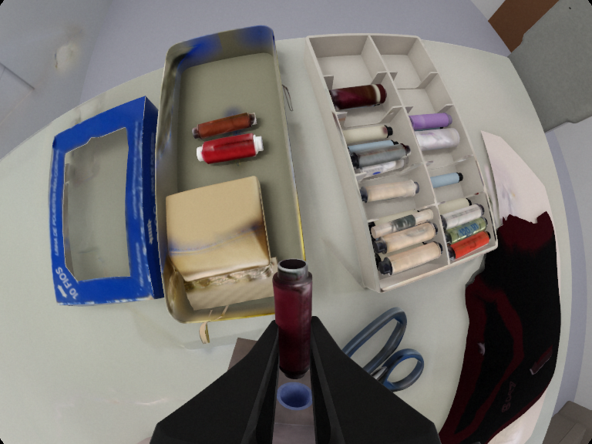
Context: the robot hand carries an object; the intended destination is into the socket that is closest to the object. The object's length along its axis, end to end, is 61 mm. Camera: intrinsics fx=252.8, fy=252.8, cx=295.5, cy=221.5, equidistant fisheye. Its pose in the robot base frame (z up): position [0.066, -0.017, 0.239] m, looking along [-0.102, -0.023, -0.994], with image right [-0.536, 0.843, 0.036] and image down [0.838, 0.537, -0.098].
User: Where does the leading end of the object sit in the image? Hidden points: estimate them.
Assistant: (294, 371)

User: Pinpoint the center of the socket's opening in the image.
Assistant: (295, 395)

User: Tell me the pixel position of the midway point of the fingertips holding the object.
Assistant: (294, 327)

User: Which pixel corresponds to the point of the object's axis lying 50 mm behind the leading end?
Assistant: (293, 287)

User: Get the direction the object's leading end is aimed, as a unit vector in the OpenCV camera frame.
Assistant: [0.01, 0.97, 0.23]

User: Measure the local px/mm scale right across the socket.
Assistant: 1.8

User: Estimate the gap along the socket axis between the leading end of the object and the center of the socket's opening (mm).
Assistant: 23.8 mm

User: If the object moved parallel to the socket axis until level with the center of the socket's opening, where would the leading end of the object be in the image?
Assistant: (288, 397)

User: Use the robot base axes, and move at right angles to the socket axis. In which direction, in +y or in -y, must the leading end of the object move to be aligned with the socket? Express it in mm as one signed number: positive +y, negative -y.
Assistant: 3.0

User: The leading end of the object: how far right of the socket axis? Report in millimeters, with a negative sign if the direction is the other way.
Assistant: -3.3

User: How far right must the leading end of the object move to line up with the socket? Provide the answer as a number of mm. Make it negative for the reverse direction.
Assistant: 3.3

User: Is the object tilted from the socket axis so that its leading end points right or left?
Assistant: right

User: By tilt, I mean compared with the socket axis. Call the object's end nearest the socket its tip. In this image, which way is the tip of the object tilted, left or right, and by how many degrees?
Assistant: Right, 9 degrees

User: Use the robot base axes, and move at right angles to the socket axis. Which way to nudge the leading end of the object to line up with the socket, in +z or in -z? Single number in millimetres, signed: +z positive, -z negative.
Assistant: -1.8

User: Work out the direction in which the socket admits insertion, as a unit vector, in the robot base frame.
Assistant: [0.86, 0.39, -0.34]

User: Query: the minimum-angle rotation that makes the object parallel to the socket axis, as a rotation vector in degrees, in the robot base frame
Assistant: [-3, -1, -9]

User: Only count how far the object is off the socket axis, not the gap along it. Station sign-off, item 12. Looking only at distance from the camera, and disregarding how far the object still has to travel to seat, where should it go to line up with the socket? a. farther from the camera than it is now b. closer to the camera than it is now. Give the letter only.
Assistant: a

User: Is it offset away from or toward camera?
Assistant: Toward

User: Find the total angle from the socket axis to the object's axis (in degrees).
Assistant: 9°
